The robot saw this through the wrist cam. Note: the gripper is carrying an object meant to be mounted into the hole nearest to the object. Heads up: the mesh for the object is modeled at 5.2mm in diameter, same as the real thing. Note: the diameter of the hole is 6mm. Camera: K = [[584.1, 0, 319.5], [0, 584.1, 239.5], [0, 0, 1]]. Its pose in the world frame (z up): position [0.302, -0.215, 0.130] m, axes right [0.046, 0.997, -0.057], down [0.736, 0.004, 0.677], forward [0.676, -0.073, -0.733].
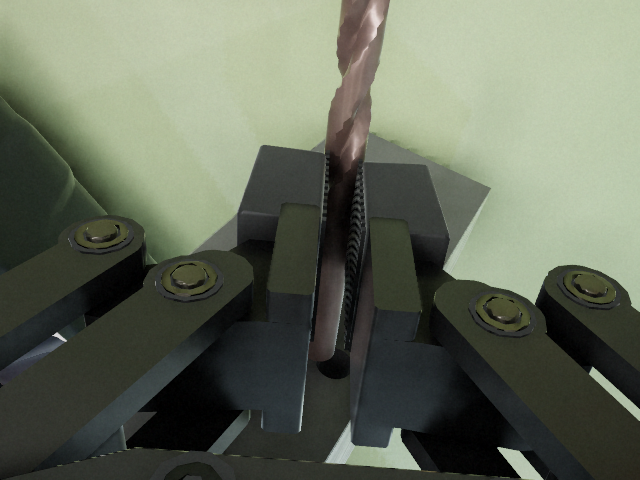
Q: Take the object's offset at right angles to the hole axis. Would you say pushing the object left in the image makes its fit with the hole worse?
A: Yes

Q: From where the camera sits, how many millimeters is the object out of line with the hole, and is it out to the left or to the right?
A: 3.1 mm, to the left

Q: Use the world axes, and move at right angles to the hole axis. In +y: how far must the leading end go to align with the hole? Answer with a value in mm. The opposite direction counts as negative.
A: 2.9

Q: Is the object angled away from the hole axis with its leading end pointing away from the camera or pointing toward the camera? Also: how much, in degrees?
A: Toward, 7°

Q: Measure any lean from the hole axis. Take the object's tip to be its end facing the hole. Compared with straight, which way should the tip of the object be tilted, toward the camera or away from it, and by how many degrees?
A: Away from the camera, 7°

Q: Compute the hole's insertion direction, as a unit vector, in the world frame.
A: [0.98, -0.22, 0.00]

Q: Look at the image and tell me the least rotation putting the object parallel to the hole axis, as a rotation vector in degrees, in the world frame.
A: [2, 8, -5]

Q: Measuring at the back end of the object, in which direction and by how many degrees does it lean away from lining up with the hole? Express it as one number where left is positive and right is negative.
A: +6°

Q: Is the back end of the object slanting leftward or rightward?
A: It slants leftward.

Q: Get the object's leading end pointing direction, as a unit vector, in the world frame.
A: [0.98, -0.14, 0.15]

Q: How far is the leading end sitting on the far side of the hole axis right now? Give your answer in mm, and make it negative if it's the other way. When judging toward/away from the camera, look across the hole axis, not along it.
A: 0.3

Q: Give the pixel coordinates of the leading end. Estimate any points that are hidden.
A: (318, 349)

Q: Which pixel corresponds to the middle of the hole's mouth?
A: (334, 363)

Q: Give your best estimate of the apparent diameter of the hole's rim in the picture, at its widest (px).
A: 38 px

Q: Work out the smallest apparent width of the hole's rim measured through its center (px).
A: 30 px

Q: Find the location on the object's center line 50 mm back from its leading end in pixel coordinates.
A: (362, 28)

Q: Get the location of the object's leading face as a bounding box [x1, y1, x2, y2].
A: [301, 338, 334, 361]

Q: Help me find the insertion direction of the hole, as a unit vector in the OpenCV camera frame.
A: [-0.17, 0.72, 0.68]

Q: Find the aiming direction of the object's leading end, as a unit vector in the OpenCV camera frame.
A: [-0.10, 0.82, 0.56]

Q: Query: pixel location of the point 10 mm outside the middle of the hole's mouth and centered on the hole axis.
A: (346, 324)

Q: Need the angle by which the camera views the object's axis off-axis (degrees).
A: 45°

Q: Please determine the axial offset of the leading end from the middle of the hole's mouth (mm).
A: 1.8 mm

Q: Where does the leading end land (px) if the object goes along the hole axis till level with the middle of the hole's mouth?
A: (316, 355)

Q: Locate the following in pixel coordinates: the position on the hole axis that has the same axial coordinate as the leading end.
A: (336, 356)
